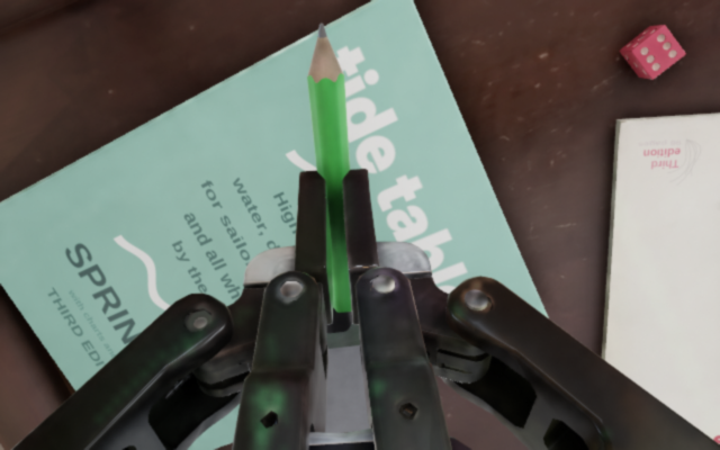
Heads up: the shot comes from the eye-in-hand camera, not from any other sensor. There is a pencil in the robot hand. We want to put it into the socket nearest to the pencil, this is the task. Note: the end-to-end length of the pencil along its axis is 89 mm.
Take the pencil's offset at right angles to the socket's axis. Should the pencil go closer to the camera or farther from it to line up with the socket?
Closer
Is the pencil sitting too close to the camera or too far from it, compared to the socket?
Too far
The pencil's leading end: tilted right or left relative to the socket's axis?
Left
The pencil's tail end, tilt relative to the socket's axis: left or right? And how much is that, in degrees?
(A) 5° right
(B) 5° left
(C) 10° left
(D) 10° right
A
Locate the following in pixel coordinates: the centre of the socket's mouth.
[336, 319]
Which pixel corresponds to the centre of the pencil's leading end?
[344, 303]
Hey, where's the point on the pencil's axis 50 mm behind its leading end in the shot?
[333, 171]
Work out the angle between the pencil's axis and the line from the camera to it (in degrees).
45°
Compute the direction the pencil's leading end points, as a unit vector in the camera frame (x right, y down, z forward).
[0.04, 0.80, 0.60]
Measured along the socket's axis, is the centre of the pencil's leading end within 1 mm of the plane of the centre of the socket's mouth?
No
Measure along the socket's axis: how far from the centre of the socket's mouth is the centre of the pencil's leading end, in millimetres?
4.4 mm
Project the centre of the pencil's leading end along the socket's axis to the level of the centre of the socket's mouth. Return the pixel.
[346, 312]
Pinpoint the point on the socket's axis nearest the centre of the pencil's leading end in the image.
[334, 309]
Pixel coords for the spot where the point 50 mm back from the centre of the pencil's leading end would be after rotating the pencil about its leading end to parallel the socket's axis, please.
[318, 174]
